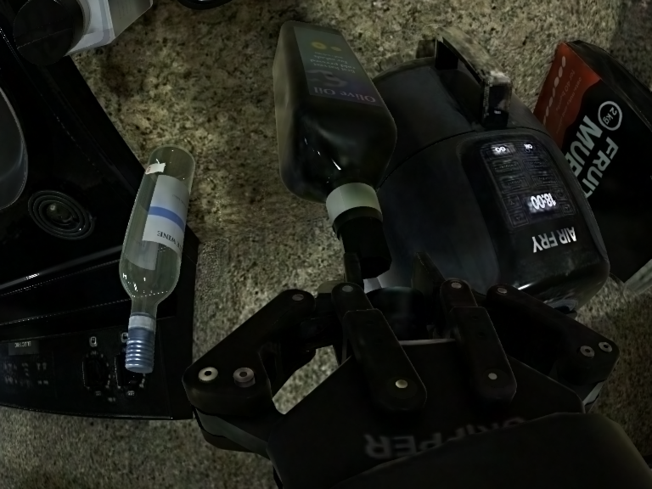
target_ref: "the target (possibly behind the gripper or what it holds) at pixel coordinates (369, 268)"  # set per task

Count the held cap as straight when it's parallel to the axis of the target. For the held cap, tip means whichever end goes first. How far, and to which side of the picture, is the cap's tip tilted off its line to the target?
9.0° to the right

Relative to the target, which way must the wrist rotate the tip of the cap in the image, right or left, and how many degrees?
Left, 9.0 degrees

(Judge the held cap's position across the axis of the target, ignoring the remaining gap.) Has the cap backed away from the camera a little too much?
No

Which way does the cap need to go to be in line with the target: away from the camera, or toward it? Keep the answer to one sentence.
It needs to go away from the camera.

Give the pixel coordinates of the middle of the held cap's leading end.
(390, 300)

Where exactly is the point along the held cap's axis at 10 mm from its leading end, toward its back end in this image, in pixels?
(392, 321)

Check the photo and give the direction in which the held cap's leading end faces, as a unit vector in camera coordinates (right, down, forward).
[0.01, -0.84, 0.55]

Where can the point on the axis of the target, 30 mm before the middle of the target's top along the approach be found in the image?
(382, 318)

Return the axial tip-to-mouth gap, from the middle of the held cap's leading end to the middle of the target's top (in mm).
27.0 mm

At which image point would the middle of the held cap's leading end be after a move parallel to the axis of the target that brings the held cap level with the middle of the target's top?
(377, 253)

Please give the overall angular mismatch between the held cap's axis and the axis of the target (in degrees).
9.0°
